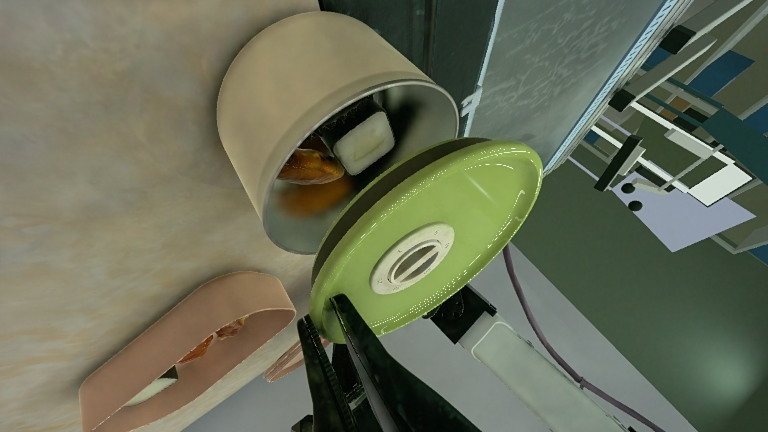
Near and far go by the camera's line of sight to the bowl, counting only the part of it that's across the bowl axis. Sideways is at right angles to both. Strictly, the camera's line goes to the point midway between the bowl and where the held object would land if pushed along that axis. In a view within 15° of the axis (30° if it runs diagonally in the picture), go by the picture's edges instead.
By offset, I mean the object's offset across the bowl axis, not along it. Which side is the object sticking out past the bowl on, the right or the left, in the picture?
right

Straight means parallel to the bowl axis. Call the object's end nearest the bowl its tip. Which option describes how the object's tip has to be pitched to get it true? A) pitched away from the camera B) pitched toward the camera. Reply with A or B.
B
